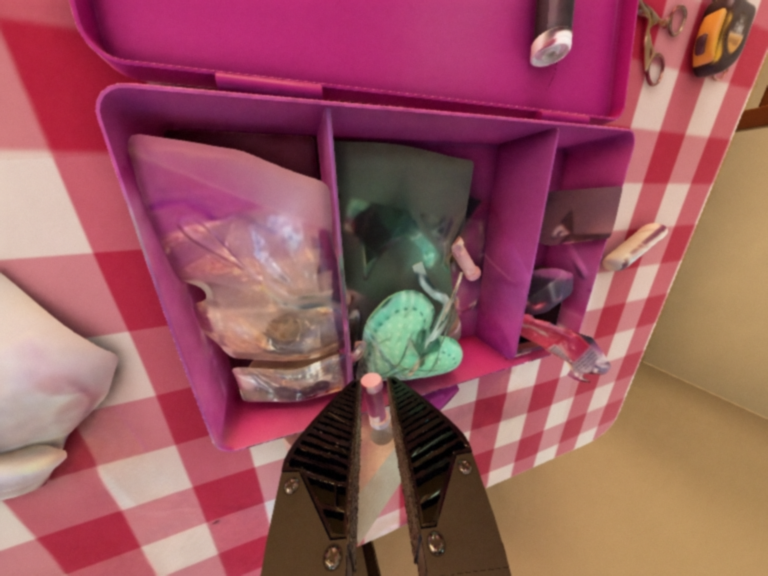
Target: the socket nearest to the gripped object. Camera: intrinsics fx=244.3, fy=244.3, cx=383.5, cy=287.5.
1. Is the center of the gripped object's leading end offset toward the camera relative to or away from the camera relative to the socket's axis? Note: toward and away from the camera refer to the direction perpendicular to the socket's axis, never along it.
toward
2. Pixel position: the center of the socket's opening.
(382, 434)
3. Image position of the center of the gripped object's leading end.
(380, 421)
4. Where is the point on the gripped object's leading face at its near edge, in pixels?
(381, 430)
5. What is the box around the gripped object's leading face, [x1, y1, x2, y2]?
[370, 413, 390, 431]
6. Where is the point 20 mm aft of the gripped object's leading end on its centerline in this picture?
(376, 396)
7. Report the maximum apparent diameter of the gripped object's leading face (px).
21
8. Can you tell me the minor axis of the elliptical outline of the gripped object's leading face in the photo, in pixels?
17
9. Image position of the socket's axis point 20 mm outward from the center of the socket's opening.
(378, 411)
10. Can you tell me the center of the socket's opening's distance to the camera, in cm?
18.7 cm
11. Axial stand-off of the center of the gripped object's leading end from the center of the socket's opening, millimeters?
16.4 mm
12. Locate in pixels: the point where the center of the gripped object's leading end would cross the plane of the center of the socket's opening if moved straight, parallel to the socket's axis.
(383, 440)
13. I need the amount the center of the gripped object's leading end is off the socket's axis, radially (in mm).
4.3
